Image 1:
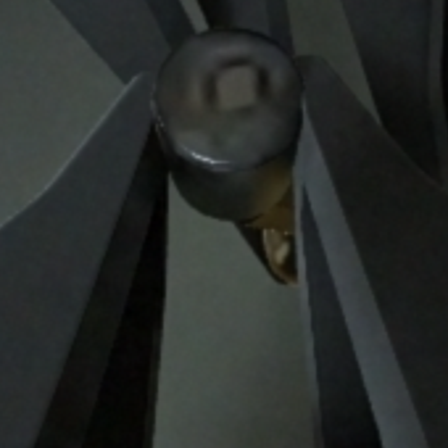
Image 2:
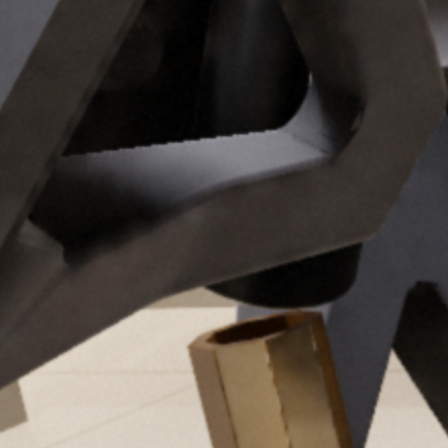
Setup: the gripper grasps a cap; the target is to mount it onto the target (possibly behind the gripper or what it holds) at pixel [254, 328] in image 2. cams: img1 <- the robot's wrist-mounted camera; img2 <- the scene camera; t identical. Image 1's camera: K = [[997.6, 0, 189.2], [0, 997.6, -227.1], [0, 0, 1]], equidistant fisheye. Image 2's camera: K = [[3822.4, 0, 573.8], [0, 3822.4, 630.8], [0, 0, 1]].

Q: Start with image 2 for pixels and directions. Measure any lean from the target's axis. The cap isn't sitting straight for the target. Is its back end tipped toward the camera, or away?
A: Toward

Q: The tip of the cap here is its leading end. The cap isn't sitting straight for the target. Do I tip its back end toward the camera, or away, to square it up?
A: Away

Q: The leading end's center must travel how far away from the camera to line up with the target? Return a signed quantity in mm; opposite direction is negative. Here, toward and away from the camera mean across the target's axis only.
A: -0.3

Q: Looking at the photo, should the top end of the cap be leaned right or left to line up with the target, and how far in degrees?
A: Left, 19.9°

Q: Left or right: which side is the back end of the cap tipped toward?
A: Right
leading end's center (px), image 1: (232, 163)
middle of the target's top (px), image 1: (241, 181)
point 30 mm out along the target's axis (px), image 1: (114, 140)
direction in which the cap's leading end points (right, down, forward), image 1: [0.05, 0.59, 0.81]
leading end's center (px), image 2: (264, 270)
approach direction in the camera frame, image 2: [0.20, 0.94, 0.28]
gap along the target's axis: 4.7 mm
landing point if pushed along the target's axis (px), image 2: (276, 323)
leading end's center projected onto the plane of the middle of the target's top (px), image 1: (248, 168)

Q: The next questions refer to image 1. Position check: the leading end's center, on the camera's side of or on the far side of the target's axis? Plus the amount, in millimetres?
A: 0.4 mm to the camera's side
